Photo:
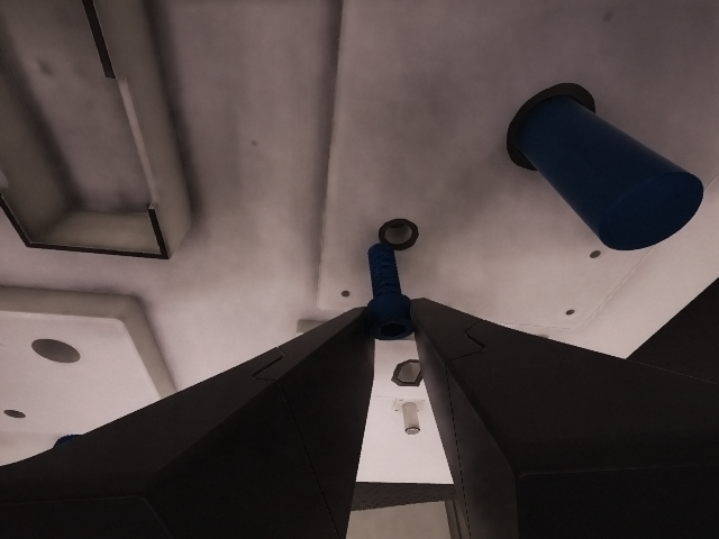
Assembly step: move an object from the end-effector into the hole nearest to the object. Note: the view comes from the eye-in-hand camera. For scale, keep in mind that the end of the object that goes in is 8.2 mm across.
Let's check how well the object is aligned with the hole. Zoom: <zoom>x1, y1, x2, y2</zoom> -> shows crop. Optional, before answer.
<zoom>310, 190, 460, 340</zoom>
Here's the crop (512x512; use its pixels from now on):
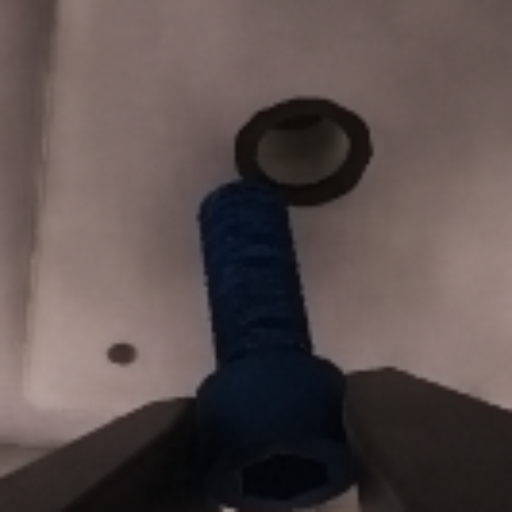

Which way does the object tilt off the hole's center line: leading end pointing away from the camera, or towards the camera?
Towards

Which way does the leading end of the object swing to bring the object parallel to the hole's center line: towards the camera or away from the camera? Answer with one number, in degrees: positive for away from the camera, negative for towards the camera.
11

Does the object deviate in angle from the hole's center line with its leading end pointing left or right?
Left

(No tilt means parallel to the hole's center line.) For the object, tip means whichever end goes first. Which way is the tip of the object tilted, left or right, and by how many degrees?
Left, 2 degrees

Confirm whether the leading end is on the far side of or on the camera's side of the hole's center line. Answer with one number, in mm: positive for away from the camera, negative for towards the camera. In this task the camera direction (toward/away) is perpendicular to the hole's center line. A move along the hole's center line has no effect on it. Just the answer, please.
2.2

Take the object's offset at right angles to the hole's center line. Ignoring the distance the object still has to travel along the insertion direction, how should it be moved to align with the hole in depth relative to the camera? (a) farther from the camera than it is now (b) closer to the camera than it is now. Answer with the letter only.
b

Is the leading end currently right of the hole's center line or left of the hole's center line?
Left

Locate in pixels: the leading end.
x=242, y=210

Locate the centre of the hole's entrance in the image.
x=303, y=154

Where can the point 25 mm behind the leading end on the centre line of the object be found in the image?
x=278, y=445

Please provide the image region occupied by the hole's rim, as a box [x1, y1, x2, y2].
[256, 115, 350, 190]

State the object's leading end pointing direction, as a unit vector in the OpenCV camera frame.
[-0.08, -0.79, 0.61]

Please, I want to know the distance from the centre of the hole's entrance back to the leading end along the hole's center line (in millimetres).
4.3 mm

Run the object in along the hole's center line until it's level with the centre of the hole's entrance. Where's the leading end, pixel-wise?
x=239, y=182
